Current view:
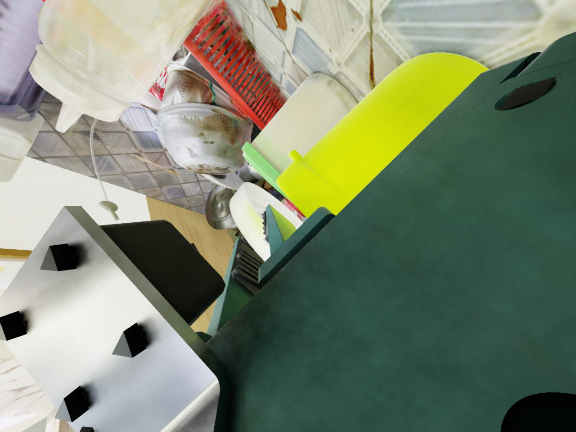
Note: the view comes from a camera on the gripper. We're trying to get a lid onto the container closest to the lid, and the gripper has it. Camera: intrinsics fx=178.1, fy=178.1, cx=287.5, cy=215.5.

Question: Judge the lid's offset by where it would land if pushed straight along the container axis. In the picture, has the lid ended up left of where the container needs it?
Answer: Yes

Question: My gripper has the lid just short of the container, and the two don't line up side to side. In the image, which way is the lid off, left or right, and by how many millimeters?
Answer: Left, 15.8 mm
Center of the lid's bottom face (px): (296, 227)
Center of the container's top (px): (322, 224)
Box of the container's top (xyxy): [275, 181, 372, 276]
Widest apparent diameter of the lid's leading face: 143 px
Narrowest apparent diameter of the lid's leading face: 27 px
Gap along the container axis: 19.1 mm
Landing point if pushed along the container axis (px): (310, 213)
